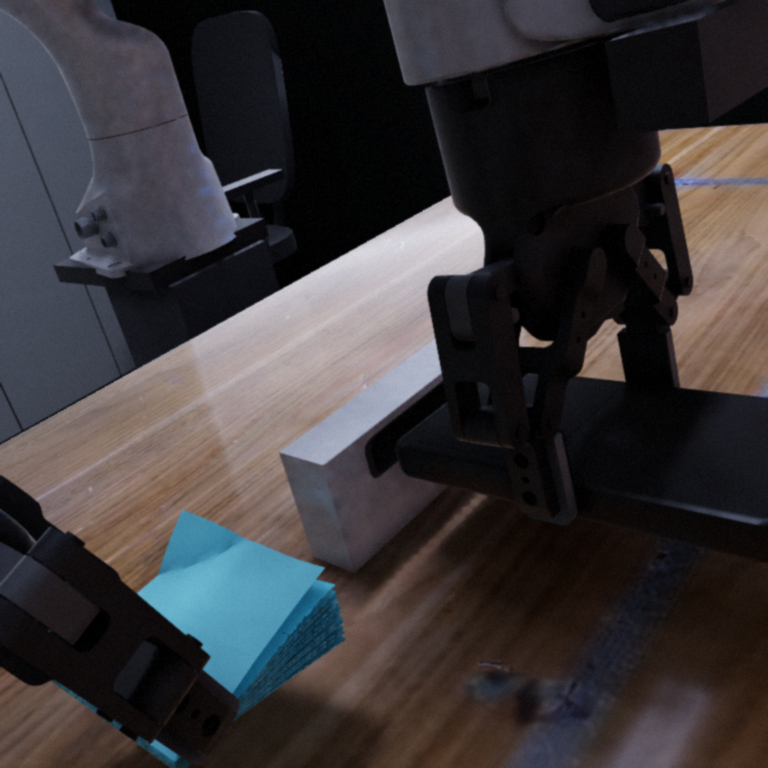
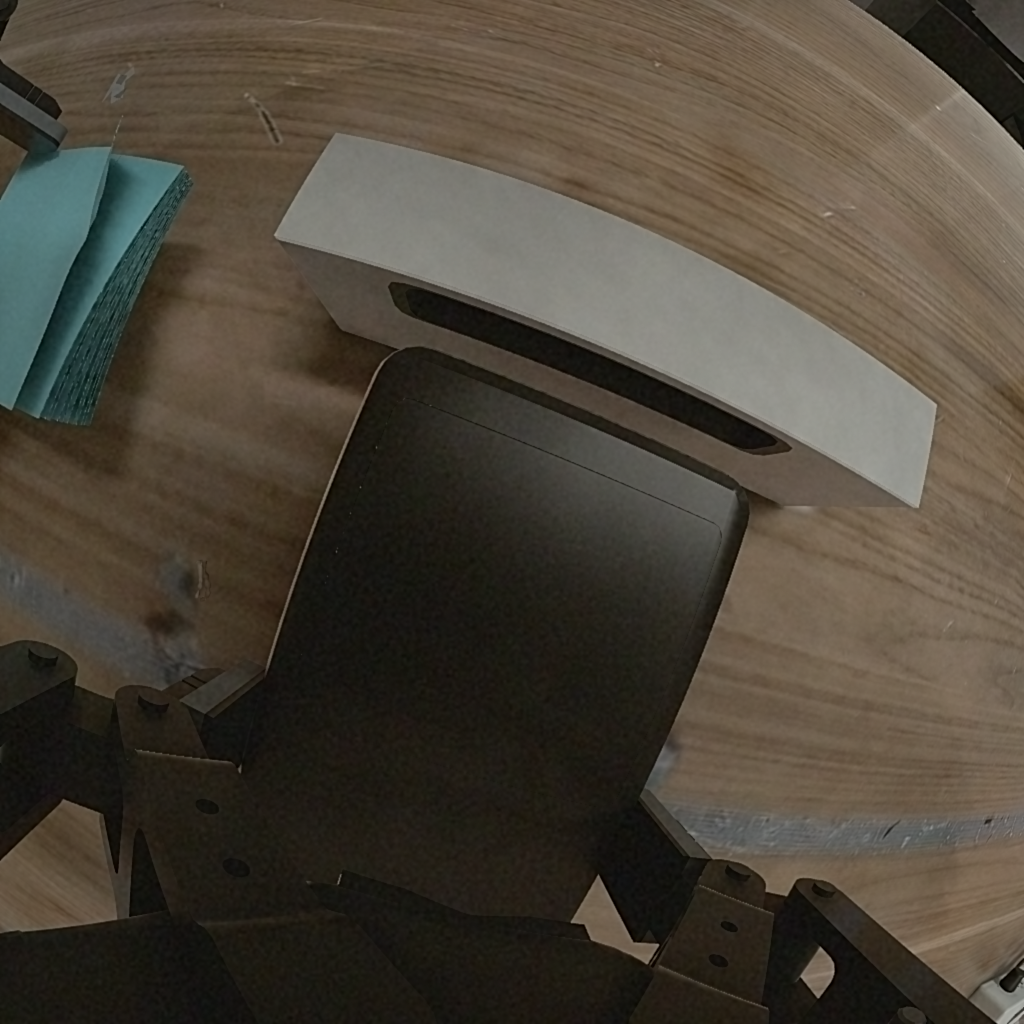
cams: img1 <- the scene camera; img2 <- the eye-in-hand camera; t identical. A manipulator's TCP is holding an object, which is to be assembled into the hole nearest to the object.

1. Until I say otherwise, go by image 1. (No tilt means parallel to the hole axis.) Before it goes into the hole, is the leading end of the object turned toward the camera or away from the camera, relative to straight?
away
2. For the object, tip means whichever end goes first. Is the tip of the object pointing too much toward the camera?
No
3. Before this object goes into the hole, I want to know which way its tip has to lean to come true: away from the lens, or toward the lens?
Toward the lens
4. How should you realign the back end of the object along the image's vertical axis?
Tilt it down
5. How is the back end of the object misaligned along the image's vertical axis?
Tilted up
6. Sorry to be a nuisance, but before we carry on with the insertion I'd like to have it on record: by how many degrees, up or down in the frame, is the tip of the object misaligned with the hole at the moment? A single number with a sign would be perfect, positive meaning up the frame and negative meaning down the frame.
-2°
